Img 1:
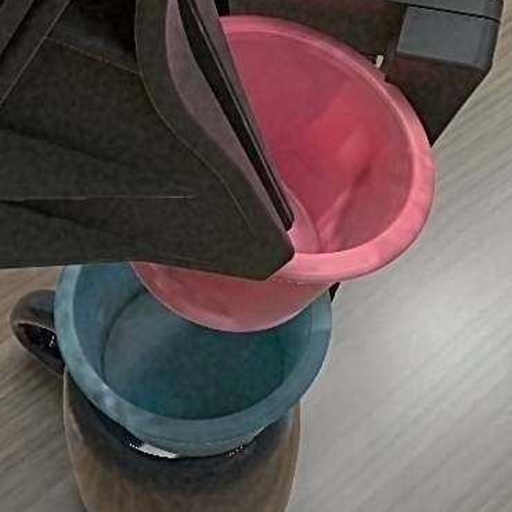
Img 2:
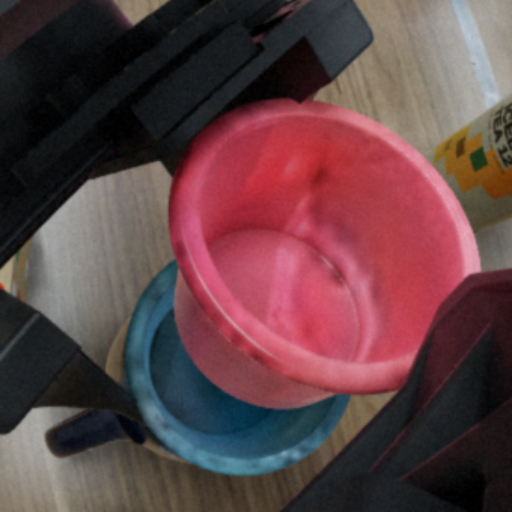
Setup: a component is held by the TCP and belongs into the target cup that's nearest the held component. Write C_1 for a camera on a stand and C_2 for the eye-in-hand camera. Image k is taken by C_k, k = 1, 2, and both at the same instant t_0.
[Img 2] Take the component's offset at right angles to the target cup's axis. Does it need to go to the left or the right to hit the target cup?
right
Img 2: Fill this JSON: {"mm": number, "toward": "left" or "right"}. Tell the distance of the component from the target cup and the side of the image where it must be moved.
{"mm": 1.1, "toward": "right"}
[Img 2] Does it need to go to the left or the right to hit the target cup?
right
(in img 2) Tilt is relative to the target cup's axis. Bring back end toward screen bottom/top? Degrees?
Toward screen bottom, 17°
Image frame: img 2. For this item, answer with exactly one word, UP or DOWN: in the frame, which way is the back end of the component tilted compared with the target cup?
UP
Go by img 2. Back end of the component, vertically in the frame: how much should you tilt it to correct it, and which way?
17°, down
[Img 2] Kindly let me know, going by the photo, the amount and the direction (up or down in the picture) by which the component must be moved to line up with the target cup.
Down, 9.4 mm
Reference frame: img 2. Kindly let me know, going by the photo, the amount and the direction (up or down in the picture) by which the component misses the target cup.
Up, 9.4 mm
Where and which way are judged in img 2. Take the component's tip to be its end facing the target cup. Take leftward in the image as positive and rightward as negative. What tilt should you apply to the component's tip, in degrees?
-3°
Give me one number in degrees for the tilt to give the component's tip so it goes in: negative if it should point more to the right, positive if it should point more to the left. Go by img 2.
-3°
